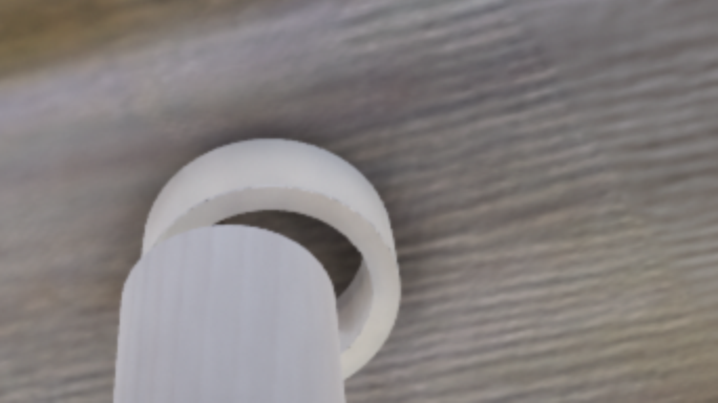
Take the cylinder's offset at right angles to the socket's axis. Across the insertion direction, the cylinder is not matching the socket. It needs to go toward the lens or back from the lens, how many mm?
Back from the lens, 14.2 mm.
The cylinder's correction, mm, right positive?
6.2 mm
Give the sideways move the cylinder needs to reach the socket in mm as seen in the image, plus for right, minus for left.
+6.2 mm
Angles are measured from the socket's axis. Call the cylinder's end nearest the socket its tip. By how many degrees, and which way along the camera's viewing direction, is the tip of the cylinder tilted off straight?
7.3° toward the camera
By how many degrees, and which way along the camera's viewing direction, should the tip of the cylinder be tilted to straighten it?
7.3° away from the camera
